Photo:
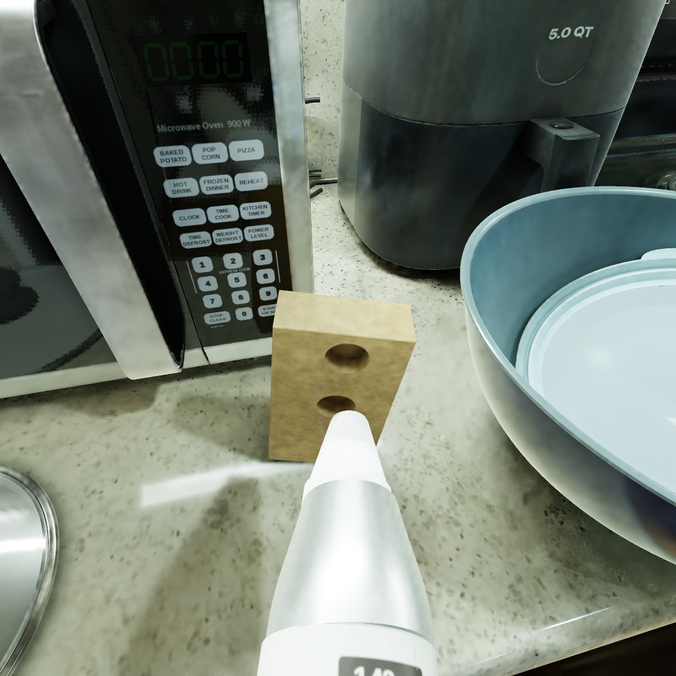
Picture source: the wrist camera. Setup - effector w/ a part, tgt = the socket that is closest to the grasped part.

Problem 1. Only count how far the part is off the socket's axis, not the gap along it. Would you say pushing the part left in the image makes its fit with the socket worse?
No
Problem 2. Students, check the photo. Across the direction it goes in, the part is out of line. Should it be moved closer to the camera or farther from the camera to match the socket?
Closer
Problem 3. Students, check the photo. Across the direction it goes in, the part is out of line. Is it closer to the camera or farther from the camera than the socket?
Farther
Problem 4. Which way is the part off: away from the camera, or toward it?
away
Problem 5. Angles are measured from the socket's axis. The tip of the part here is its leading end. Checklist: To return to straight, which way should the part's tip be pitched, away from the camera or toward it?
The tip should be pitched 6° toward the camera.
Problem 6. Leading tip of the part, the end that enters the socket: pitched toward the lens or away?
Away
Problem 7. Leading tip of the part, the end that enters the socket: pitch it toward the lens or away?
Toward the lens
